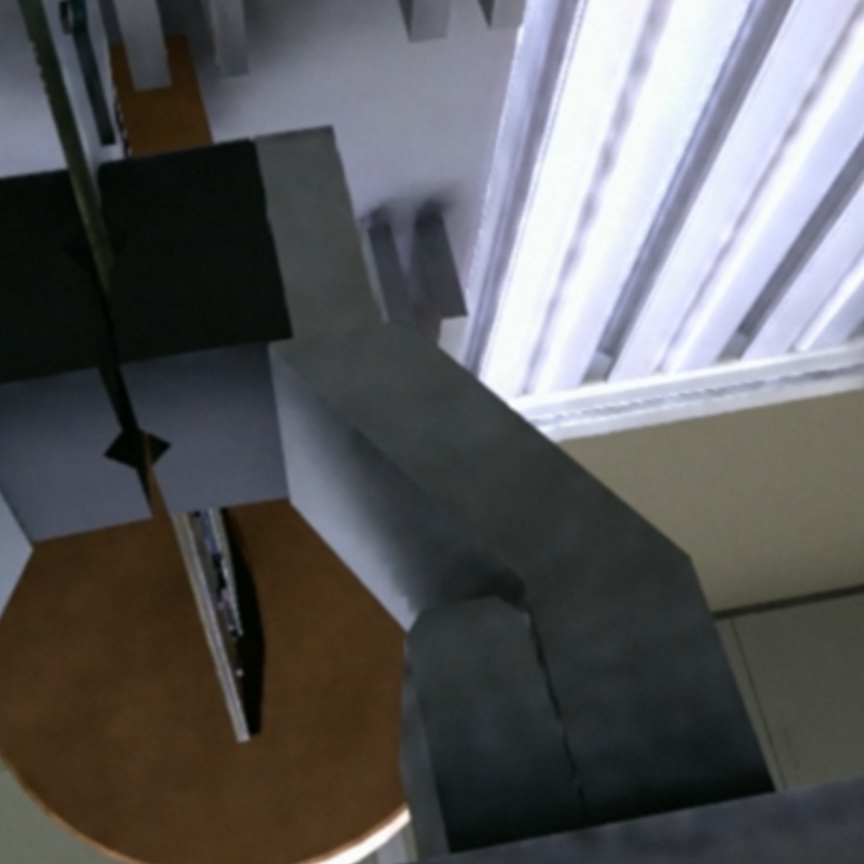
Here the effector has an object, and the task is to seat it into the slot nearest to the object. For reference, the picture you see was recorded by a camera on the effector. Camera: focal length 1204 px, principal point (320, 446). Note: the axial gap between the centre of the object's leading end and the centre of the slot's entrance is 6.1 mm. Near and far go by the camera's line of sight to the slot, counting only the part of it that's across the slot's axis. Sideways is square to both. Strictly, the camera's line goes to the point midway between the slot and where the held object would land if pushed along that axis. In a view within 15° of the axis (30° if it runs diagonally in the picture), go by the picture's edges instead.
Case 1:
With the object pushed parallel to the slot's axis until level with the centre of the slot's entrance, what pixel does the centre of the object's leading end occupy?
(232, 634)
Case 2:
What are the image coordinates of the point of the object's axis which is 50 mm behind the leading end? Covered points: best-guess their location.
(146, 326)
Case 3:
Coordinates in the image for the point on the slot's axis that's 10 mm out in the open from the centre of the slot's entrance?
(222, 576)
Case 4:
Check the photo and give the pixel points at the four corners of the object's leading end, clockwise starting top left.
(208, 518), (218, 517), (249, 739), (238, 741)
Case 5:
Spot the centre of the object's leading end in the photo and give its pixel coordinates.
(227, 622)
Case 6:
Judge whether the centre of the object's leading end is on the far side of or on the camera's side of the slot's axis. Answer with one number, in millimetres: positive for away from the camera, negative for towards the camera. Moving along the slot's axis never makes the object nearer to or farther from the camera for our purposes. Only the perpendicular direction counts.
-4.1
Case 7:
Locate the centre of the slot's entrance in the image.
(229, 600)
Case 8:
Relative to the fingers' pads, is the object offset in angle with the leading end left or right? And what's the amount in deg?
0°
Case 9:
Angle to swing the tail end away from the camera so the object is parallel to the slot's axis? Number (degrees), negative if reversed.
-14
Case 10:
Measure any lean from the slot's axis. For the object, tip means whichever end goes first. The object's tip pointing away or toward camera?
toward
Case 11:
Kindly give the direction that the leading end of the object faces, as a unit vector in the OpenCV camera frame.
[0.07, 0.60, 0.80]
